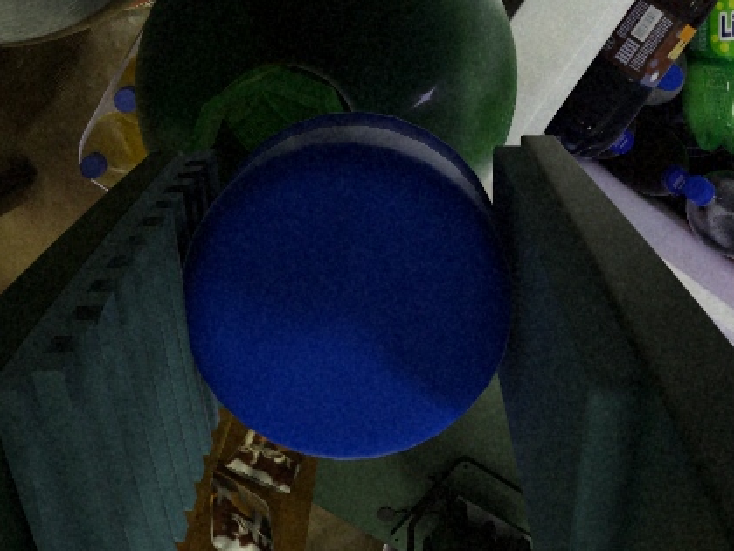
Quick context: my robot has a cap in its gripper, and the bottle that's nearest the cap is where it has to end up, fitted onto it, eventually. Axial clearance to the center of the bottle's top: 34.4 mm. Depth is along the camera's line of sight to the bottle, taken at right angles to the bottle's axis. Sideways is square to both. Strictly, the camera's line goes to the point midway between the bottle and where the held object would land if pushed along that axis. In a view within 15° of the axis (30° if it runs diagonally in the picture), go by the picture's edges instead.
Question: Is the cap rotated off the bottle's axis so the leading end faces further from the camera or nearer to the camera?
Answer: Further
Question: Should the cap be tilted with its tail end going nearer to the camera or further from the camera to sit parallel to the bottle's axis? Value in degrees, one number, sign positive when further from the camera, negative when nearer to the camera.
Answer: 5
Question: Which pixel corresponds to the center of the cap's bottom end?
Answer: (353, 259)
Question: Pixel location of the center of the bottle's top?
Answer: (264, 164)
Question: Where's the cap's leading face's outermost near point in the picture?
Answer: (419, 125)
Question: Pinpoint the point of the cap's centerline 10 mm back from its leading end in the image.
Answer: (348, 287)
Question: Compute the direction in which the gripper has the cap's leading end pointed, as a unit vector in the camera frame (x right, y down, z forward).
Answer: [-0.03, -0.39, 0.92]
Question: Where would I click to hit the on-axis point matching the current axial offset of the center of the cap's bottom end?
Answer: (211, 239)
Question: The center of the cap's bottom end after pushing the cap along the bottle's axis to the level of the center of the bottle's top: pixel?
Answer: (369, 178)
